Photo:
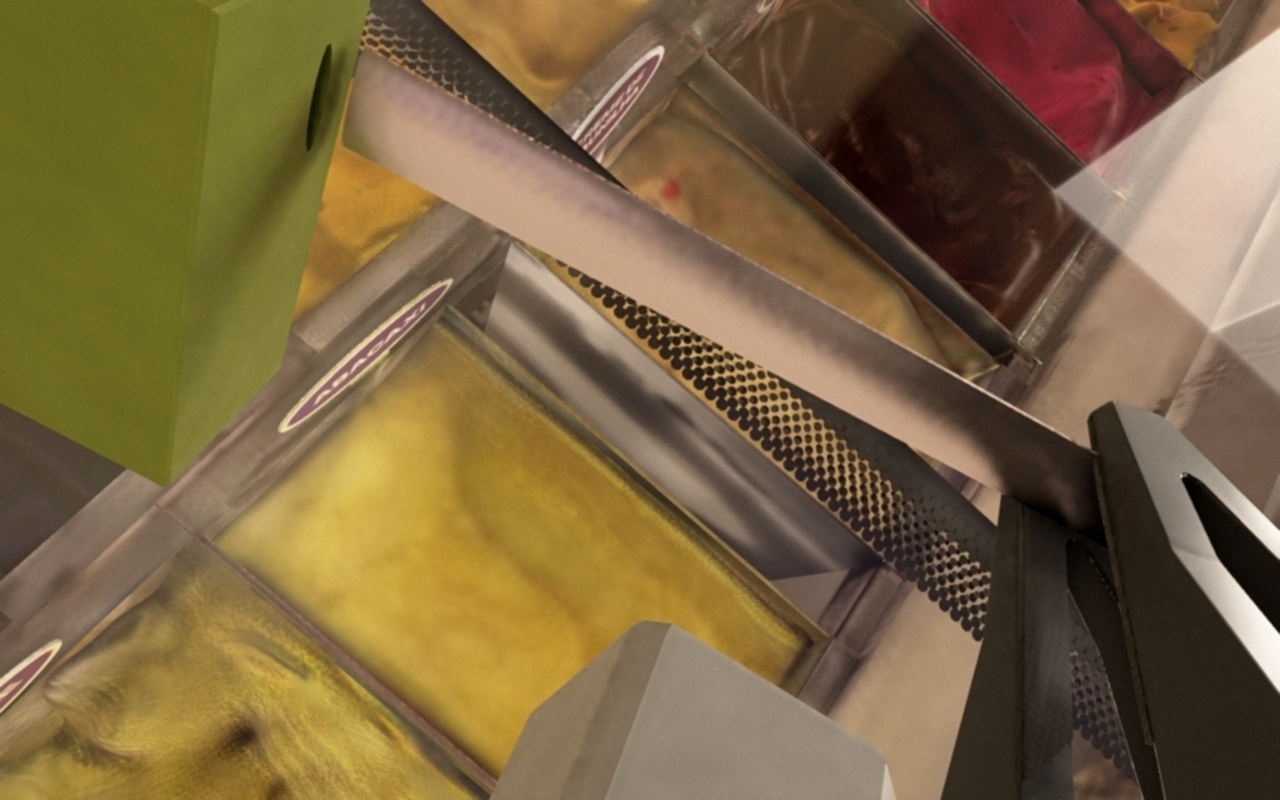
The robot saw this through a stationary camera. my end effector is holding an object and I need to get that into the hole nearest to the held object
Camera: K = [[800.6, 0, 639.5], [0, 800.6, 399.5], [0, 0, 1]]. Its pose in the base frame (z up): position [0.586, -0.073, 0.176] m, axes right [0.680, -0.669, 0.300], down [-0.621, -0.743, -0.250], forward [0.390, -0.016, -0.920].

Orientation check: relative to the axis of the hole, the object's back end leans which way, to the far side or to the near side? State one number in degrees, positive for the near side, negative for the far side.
-4
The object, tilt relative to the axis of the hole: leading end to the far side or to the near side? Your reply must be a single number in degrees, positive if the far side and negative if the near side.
-4
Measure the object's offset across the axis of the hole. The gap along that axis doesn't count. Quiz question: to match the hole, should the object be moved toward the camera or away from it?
Toward it
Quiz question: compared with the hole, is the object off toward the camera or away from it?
Away from it
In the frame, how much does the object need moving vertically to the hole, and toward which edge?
2.7 mm, toward the bottom edge
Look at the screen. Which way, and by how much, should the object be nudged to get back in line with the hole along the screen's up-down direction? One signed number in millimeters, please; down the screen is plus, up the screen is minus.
+2.7 mm
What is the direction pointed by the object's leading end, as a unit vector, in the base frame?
[-0.40, 0.92, 0.03]
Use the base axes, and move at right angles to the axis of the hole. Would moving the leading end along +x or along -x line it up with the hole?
-x
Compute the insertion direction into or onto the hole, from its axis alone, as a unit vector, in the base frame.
[-0.32, 0.95, 0.00]
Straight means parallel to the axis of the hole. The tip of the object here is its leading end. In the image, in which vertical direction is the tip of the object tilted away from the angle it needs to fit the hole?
Down
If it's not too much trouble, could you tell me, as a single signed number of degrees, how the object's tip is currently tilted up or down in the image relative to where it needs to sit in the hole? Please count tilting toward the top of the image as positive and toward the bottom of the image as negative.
-3°
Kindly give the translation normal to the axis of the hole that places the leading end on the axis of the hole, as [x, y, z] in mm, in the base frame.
[-4.1, -1.4, 2.4]
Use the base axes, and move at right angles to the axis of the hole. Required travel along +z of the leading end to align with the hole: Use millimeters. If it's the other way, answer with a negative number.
+2.4
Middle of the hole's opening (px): (318, 100)
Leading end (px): (353, 97)
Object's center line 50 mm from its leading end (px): (670, 269)
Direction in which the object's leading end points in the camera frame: [-0.88, -0.44, -0.20]
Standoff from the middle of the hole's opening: 2.3 mm
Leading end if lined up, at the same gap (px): (334, 109)
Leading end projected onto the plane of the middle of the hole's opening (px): (338, 88)
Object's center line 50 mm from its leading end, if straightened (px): (663, 287)
